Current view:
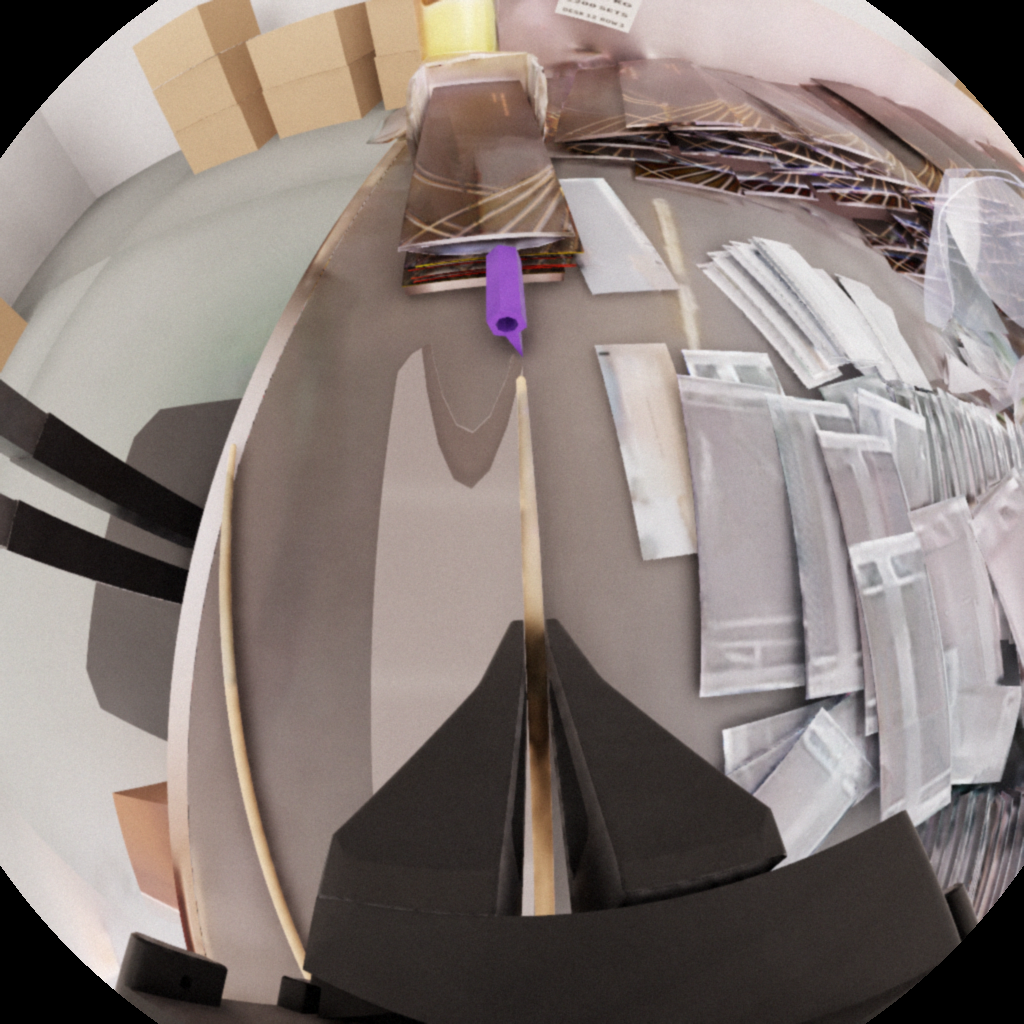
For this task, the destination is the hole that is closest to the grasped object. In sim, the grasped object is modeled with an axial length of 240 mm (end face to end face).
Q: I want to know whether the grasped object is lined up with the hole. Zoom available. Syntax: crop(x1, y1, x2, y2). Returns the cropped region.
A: crop(420, 290, 620, 490)
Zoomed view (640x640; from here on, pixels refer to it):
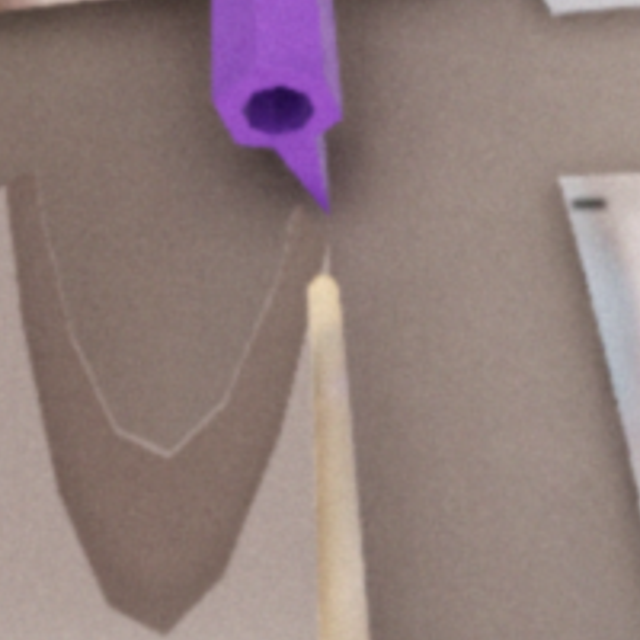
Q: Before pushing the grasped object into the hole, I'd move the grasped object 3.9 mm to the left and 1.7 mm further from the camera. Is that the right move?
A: No. Tilt the grasped object's rear end 5° further from the camera, pivoting on its leading end. Then make that move, and slide it straight in.
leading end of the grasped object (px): (322, 281)
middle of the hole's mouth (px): (278, 110)
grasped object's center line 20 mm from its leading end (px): (331, 429)
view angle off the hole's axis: 46°
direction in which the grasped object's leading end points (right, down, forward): [-0.03, -0.91, 0.41]
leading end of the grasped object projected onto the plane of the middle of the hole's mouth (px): (310, 99)
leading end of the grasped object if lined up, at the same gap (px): (287, 292)
